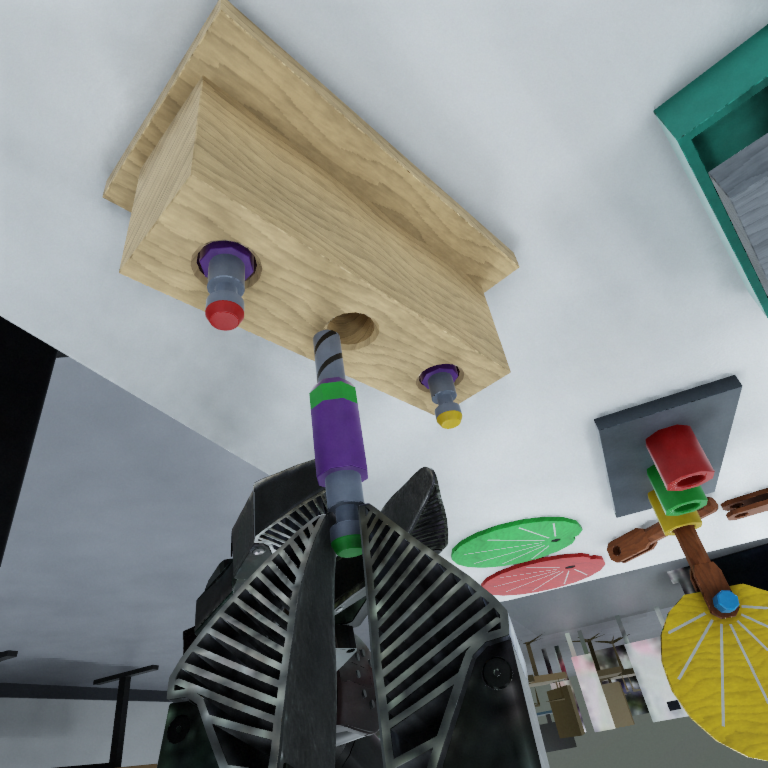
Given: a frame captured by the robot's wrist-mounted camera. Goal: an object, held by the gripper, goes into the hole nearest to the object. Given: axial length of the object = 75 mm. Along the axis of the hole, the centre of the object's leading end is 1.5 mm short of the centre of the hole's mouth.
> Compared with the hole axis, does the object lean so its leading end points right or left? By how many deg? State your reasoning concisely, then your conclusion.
Leading end at [325, 332]
50 mm back along its center line: [341, 465]
If it were straight, that would be at [338, 465]
The difference has a component of 2.4 px right
At about 3.56 px/mm, that's 2.4 / 3.56 = 0.7 mm
Its tail end leans asin(0.7 / 50) = 1° that way, so its leading end points left
=> Left, 1 degree

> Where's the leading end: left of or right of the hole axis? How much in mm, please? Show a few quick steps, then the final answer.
Leading end at [325, 332], hole at [351, 332]
Gap along the axis ≈ 1.5 mm
Pushed straight in, it lands at [325, 328]
Its miss has a component of 25.3 px left
Scale that way ≈ 2.95 px/mm
Offset = 25.3 / 2.95 = 8.6 mm
=> Left, 8.6 mm

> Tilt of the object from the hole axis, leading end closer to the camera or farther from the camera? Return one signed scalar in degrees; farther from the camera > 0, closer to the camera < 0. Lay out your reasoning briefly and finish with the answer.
If it were straight, the object would be seen about 49° from end-on
It's seen about 49° from end-on
Its tail end leans 49 - 49 = 0°
=> 0

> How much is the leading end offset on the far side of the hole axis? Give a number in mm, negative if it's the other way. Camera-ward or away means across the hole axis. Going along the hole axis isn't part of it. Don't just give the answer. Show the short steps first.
Leading end at [325, 332], hole at [351, 332]
Gap along the axis ≈ 1.5 mm
Pushed straight in, it lands at [325, 328]
Its miss has a component of 6.3 px closer to the camera
Scale that way ≈ 1.95 px/mm
Offset = 6.3 / 1.95 = 3.2 mm
=> -3.2
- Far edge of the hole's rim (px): [352, 349]
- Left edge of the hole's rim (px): [324, 335]
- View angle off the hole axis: 49 degrees
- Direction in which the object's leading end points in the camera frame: [-0.15, -0.81, 0.57]
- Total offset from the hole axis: 9.2 mm
